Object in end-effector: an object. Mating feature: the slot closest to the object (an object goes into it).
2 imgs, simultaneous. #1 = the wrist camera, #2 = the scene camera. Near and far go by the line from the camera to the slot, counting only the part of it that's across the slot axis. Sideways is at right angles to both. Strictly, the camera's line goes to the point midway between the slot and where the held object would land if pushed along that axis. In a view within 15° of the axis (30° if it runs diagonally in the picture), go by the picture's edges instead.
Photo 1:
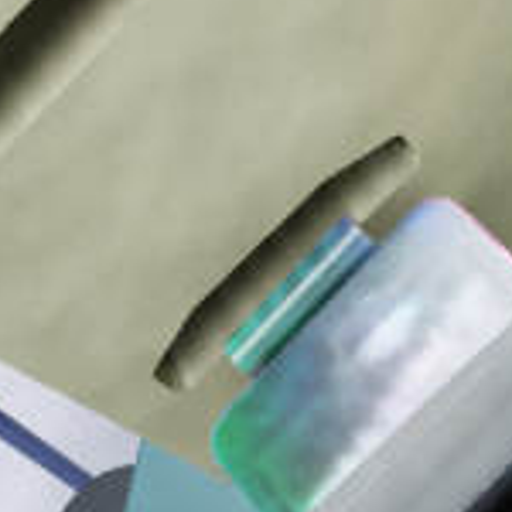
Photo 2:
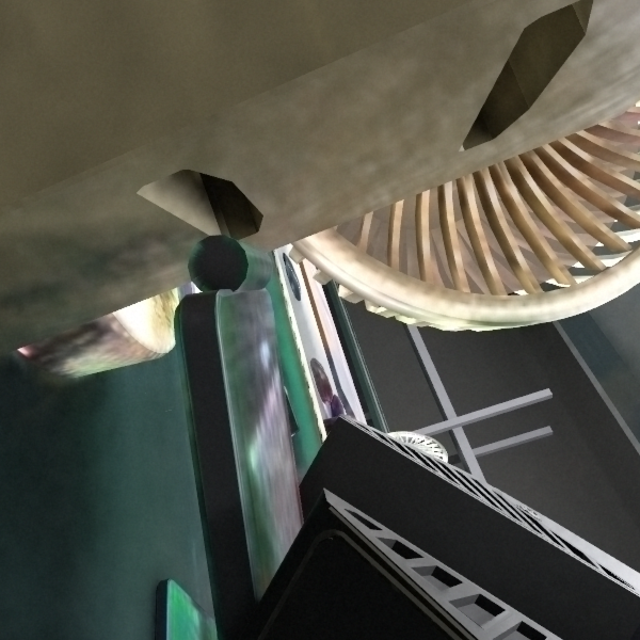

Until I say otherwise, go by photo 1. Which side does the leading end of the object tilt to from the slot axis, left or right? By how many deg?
Left, 7 deg
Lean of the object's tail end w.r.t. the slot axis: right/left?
Right
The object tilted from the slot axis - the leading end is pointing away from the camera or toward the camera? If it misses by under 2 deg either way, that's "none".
Toward
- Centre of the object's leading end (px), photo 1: (290, 282)
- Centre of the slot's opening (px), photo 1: (279, 264)
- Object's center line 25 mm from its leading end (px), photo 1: (388, 393)
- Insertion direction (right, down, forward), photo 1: [-0.43, -0.64, 0.63]
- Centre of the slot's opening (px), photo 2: (220, 212)
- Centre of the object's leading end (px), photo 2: (231, 240)
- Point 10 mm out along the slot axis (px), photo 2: (240, 270)
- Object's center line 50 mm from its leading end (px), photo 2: (275, 546)
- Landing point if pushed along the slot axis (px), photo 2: (221, 212)
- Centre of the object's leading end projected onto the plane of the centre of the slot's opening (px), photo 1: (278, 263)
